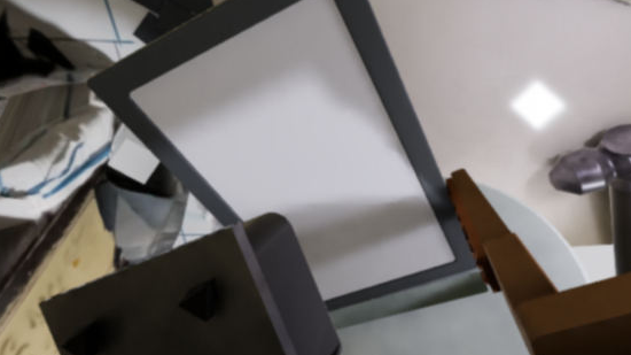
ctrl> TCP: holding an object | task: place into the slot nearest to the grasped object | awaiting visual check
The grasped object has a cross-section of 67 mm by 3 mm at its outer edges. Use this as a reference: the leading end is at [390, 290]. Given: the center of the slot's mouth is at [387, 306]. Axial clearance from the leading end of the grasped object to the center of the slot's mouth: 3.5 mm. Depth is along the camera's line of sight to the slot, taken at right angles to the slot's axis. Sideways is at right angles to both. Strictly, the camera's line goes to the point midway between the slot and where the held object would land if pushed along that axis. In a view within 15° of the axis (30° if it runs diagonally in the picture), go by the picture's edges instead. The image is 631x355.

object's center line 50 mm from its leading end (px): [331, 205]
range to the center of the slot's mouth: 15.7 cm
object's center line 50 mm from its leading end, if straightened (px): [331, 205]
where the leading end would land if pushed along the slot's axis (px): [393, 295]
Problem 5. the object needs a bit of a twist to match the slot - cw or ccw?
cw
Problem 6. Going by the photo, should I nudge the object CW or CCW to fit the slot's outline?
Nudge it 1.6° CW.
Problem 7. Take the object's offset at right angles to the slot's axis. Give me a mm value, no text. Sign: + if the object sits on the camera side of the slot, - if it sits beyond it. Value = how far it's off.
-2.2
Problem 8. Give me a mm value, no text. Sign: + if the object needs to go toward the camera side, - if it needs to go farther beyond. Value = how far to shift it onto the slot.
2.2
